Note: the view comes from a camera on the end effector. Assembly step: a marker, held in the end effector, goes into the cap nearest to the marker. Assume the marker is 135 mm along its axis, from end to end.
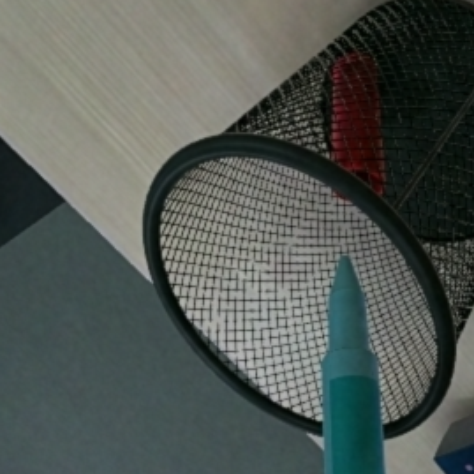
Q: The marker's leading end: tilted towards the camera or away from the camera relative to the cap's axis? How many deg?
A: away, 7.2°
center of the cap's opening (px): (358,187)
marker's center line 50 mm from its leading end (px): (351,409)
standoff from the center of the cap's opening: 0.0237 m
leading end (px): (344,257)
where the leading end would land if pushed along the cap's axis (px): (343,188)
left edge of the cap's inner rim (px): (335,188)
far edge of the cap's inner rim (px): (358,201)
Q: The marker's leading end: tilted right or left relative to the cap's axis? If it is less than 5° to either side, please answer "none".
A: none
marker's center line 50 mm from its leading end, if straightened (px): (348,417)
